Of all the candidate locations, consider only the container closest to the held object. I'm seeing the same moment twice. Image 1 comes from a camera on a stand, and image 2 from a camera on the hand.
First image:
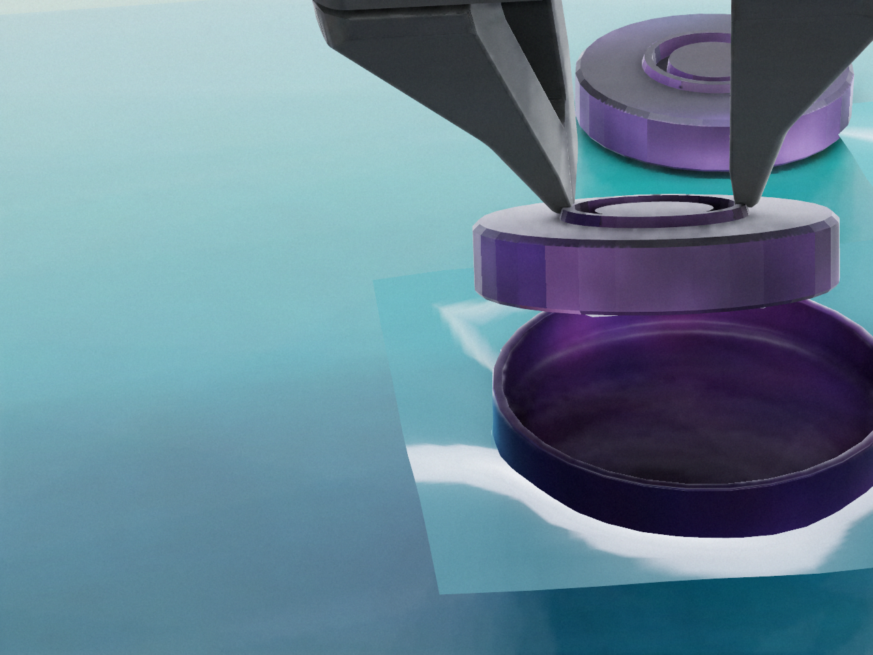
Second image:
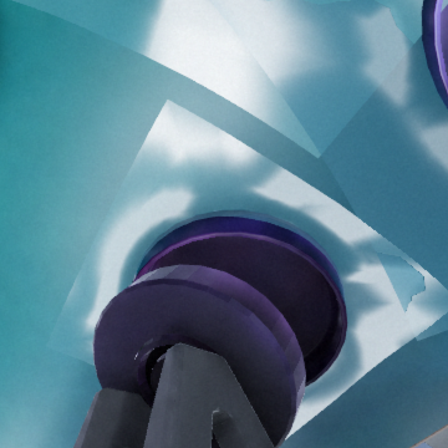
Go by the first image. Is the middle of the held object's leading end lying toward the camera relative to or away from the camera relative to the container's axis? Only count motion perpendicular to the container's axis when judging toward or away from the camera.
away

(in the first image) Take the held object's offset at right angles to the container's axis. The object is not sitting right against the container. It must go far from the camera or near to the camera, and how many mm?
Near to the camera, by 4 mm.

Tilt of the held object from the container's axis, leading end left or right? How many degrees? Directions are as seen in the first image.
right, 3°

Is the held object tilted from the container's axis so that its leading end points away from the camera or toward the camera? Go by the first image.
toward

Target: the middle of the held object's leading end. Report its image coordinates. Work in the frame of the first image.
[655, 294]

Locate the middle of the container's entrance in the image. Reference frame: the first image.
[694, 375]

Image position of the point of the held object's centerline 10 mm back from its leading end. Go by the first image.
[654, 228]

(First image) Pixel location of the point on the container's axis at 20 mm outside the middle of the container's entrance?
[698, 259]

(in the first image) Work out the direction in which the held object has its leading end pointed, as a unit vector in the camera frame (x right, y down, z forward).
[0.04, 0.98, 0.17]

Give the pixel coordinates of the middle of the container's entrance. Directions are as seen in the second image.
[235, 329]

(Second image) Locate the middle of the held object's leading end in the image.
[204, 361]

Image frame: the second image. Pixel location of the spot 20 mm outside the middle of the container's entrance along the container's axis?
[229, 383]

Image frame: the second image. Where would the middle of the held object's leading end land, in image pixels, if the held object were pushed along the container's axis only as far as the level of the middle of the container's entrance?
[209, 332]

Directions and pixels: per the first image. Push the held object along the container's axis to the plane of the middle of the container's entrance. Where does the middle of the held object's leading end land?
[654, 360]

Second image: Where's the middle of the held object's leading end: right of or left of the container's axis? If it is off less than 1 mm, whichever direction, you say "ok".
left

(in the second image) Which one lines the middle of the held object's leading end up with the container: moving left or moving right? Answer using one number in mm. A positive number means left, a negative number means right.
-7
